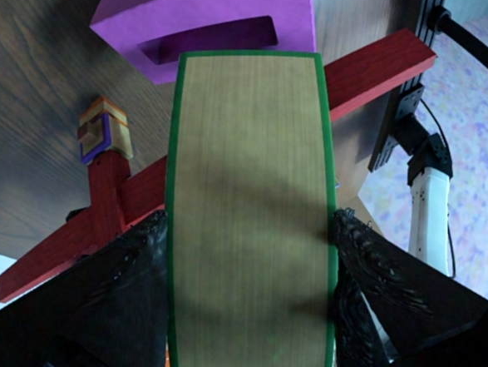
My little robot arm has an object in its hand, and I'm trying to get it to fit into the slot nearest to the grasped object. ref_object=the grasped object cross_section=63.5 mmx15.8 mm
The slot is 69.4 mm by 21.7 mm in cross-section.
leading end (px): (250, 58)
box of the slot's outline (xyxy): [134, 14, 279, 65]
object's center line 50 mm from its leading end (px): (250, 164)
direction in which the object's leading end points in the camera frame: [-0.01, -0.97, 0.22]
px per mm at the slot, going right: 2.0
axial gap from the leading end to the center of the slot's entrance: 10.3 mm
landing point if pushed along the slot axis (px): (251, 42)
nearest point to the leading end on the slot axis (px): (202, 58)
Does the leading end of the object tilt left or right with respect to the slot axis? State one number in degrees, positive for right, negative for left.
-1
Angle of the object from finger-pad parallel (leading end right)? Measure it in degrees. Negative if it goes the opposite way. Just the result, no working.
0
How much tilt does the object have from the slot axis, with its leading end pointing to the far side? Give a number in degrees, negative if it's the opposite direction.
1
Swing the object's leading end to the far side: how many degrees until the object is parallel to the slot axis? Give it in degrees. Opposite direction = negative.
-1
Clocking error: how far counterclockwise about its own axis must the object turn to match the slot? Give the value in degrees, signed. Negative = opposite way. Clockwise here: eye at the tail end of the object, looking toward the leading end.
14
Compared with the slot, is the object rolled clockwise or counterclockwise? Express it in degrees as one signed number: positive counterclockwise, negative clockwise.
-14
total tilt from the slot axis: 1°
